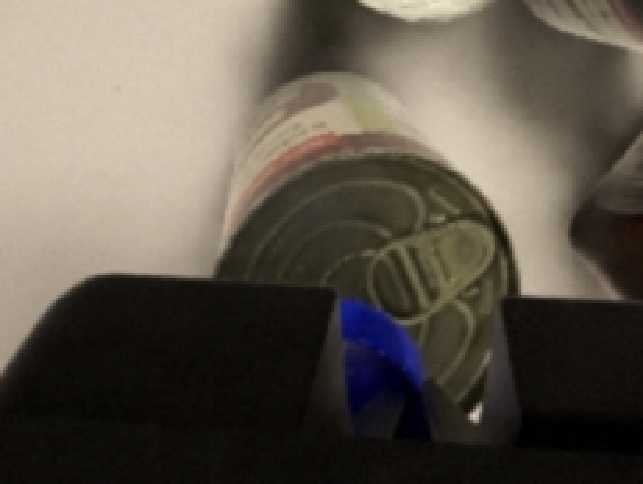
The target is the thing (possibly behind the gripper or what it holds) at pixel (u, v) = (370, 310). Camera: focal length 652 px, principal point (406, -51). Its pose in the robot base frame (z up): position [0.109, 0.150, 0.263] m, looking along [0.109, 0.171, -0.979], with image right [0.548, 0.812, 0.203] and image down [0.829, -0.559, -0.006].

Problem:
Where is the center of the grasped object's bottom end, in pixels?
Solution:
(333, 373)

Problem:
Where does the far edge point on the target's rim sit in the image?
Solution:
(401, 458)

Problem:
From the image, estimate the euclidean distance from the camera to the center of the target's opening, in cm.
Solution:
17.5 cm

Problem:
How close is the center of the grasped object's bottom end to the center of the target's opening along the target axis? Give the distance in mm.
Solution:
10 mm

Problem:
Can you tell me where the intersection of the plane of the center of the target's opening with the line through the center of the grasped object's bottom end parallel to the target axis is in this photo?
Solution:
(329, 346)

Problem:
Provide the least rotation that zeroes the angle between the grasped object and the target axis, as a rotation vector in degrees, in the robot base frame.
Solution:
[-17, -2, 0]

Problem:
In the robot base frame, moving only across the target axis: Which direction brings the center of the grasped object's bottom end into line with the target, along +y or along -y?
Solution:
+y

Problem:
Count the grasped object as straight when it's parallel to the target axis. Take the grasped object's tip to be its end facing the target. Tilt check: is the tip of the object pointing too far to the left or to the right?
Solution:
right

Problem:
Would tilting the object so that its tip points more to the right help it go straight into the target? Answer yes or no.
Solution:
no

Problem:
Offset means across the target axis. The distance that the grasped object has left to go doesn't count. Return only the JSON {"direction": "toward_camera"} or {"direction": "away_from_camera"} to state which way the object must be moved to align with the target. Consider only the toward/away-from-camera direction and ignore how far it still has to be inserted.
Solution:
{"direction": "toward_camera"}

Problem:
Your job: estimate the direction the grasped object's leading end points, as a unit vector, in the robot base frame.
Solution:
[-0.03, 0.30, -0.95]

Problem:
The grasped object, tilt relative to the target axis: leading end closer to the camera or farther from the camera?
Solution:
Closer
